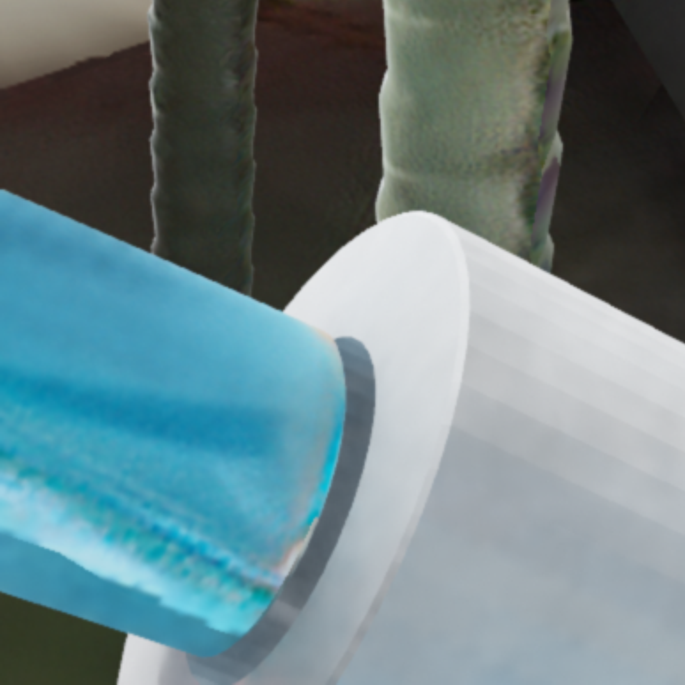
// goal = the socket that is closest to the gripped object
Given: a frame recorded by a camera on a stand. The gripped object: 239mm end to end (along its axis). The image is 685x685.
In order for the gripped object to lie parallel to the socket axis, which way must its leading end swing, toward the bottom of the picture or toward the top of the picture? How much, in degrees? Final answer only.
3 degrees down
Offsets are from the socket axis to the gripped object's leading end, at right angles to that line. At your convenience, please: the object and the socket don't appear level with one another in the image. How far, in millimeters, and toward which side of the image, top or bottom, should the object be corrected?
Toward the bottom, 1.2 mm
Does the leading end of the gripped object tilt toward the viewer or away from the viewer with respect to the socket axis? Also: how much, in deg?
1 degree away
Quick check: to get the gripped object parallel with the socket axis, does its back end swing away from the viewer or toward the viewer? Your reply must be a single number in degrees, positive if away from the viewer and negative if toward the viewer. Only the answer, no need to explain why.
1
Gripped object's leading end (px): (269, 490)
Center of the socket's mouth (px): (277, 507)
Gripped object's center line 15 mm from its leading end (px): (140, 443)
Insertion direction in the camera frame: [0.79, 0.44, 0.43]
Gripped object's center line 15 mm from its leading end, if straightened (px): (143, 435)
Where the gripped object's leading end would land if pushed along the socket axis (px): (278, 495)
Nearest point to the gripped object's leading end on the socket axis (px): (267, 502)
